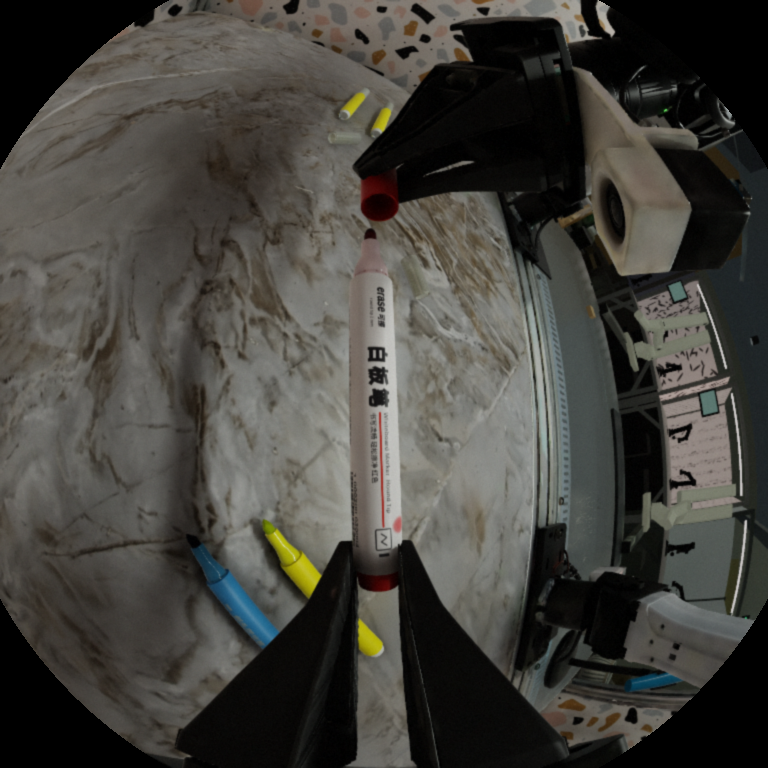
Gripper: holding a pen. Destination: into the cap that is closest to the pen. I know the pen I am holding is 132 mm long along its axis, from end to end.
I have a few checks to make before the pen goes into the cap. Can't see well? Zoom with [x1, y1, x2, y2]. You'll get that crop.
[320, 180, 430, 290]
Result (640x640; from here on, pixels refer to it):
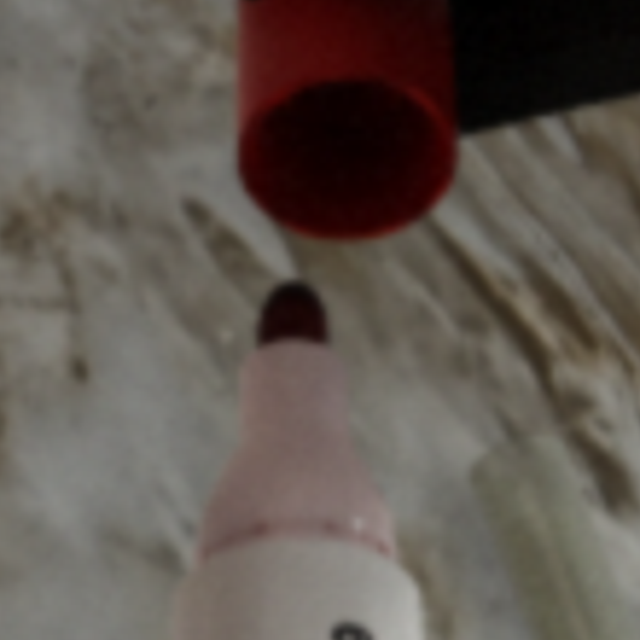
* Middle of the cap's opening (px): (347, 159)
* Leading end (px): (292, 285)
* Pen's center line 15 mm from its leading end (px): (294, 454)
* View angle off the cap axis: 35°
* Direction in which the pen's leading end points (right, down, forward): [-0.03, -0.98, 0.20]
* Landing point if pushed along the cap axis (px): (292, 224)
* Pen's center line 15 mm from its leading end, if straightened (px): (294, 427)
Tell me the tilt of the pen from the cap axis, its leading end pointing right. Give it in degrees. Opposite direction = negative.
0
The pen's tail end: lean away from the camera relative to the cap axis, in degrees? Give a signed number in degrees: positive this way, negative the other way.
10
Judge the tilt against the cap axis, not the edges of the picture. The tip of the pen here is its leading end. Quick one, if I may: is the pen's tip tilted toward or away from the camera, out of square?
Toward
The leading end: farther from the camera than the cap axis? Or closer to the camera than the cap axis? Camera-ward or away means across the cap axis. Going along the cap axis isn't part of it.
Farther
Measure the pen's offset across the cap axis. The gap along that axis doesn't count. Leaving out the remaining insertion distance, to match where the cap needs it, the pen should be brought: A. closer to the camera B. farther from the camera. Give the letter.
A
